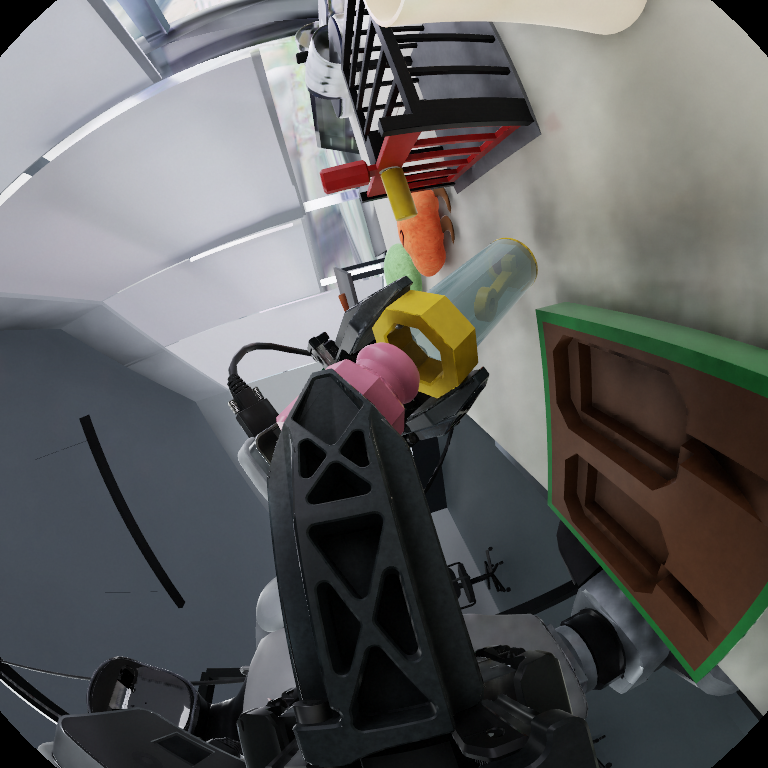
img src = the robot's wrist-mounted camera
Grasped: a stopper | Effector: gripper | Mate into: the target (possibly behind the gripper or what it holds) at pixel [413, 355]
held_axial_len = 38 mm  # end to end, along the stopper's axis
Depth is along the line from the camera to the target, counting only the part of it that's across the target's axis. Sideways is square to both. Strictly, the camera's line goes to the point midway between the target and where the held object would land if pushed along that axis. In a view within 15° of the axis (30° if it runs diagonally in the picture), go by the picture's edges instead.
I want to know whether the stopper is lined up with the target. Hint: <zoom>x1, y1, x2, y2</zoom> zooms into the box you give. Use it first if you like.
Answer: <zoom>330, 250, 500, 420</zoom>
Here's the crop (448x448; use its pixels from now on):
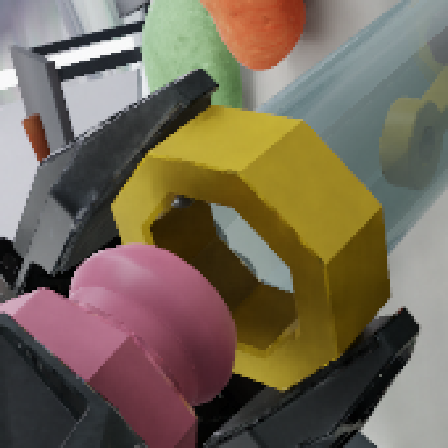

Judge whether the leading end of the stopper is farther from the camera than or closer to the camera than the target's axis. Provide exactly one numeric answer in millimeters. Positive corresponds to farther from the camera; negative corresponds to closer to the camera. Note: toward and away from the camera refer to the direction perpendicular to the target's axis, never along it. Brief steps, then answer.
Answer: Leading end at (171, 305), target at (218, 278)
Gap along the axis ≈ 11.5 mm
Pushed straight in, it lands at (229, 253)
Its miss has a component of 25.0 px closer to the camera
Scale that way ≈ 4.55 px/mm
Offset = 25.0 / 4.55 = 5.5 mm
Answer: -5.5

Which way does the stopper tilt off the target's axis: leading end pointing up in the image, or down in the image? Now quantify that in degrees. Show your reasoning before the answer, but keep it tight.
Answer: Leading end at (171, 305)
10 mm back along its center line: (121, 361)
If it were straight, that would be at (115, 356)
The difference has a component of 7.0 px down in the image
At about 8.83 px/mm, that's 7.0 / 8.83 = 0.8 mm
Its tail end leans asin(0.8 / 10) = 5° that way, so its leading end points up in the image
Answer: 5 degrees up

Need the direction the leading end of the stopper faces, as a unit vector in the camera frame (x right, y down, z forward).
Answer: [0.58, -0.65, 0.49]

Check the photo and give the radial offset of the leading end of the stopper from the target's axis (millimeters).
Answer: 5.7
